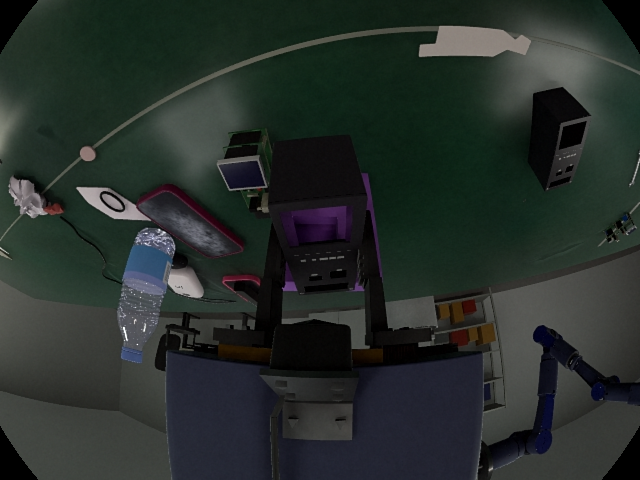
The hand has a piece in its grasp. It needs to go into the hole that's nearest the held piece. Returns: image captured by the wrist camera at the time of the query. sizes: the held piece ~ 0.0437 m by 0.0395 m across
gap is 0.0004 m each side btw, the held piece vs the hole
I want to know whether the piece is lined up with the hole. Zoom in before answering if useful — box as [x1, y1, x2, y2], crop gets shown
[220, 160, 480, 420]
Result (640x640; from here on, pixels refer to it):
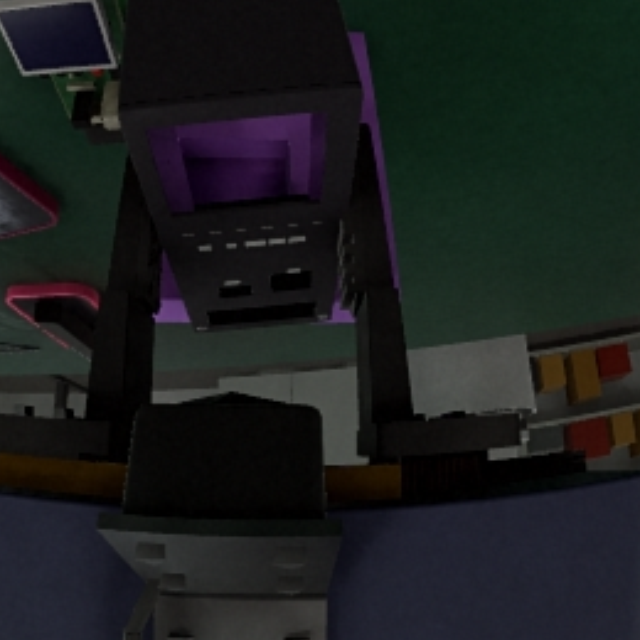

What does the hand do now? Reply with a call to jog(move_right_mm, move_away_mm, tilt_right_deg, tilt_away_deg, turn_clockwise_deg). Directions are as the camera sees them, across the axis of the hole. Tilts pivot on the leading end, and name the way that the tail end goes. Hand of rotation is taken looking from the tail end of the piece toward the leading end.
jog(-9.9, 25.4, 6, -3, 4)

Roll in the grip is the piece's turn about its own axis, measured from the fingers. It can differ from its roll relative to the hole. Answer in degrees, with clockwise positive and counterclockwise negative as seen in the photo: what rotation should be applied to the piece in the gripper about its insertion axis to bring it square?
+5°
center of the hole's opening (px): [230, 194]
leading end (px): [256, 261]
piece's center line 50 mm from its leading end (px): [247, 163]
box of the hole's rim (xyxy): [165, 137, 294, 257]
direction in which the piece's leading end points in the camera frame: [0.06, 0.55, 0.83]
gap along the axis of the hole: 5 mm
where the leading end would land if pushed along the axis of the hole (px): [256, 267]
